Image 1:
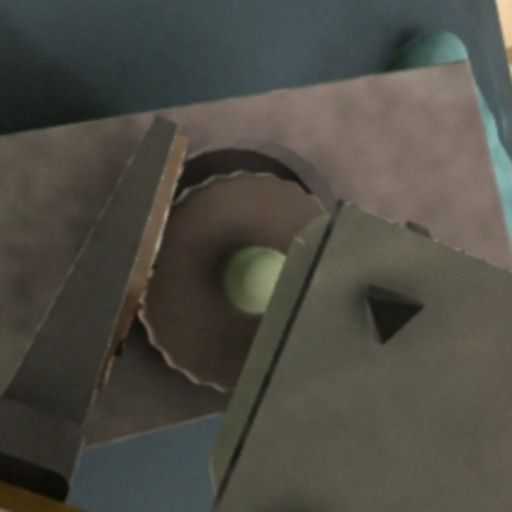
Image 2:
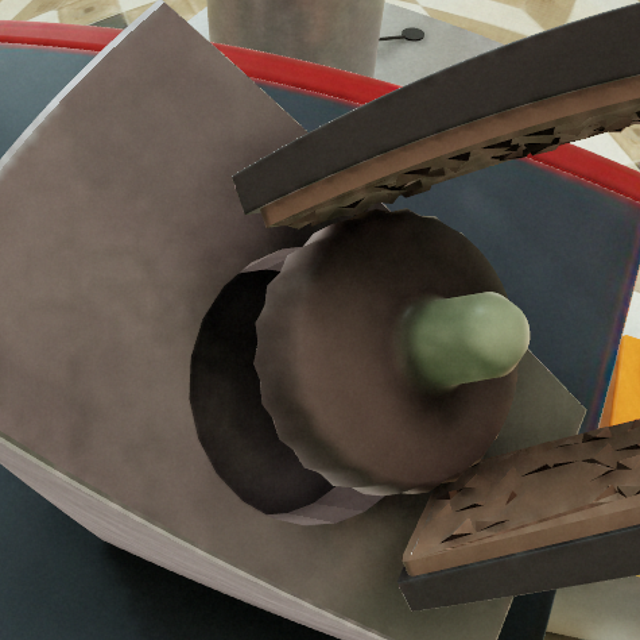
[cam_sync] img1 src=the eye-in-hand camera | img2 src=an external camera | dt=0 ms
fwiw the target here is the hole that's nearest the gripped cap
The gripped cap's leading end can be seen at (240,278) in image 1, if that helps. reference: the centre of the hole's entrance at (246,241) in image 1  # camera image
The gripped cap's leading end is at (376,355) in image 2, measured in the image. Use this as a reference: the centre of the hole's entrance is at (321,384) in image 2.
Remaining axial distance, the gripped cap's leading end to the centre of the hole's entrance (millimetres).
4.4 mm

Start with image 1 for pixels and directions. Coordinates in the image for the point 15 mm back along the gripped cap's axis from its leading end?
(256,279)

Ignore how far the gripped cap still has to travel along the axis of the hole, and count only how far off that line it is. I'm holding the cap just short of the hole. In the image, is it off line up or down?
down

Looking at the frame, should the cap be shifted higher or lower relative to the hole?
Higher

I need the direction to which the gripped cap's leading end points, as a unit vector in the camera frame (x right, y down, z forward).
[-0.28, 0.23, 0.93]

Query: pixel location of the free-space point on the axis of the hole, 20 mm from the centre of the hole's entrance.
(267,236)

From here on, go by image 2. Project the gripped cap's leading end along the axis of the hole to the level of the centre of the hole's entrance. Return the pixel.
(358,358)

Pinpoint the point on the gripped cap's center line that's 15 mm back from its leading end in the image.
(450,341)

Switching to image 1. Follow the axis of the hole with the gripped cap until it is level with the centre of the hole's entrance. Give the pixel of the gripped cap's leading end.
(236,279)
